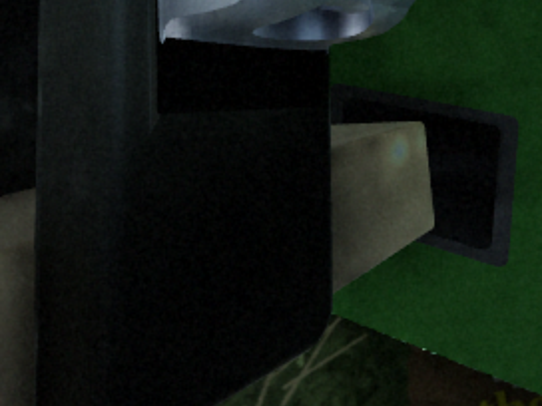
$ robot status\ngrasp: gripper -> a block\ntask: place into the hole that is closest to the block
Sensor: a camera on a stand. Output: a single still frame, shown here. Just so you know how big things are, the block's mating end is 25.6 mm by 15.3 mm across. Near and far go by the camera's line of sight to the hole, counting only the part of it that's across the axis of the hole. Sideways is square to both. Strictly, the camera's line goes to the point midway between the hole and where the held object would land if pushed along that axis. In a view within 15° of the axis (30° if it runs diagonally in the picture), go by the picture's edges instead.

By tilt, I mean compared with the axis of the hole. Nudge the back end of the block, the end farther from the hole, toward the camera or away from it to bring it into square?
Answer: Away from it

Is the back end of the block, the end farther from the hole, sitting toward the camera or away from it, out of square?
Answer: Toward the camera

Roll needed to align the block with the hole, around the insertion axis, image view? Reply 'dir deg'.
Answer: cw 12

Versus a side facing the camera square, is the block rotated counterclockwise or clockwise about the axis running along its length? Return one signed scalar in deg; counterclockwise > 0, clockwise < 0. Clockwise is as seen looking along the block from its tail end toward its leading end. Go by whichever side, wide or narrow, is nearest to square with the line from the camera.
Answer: -18

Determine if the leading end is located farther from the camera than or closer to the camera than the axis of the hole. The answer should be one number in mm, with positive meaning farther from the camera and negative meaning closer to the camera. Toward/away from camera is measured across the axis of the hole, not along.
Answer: 2.2
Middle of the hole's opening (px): x=413, y=169
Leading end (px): x=357, y=174
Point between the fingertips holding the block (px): x=86, y=362
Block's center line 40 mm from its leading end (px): x=74, y=285
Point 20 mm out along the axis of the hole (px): x=326, y=208
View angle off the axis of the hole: 37°

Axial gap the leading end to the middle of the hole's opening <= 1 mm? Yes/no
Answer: No
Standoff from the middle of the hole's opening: 10.0 mm
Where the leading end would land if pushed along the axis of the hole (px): x=397, y=158
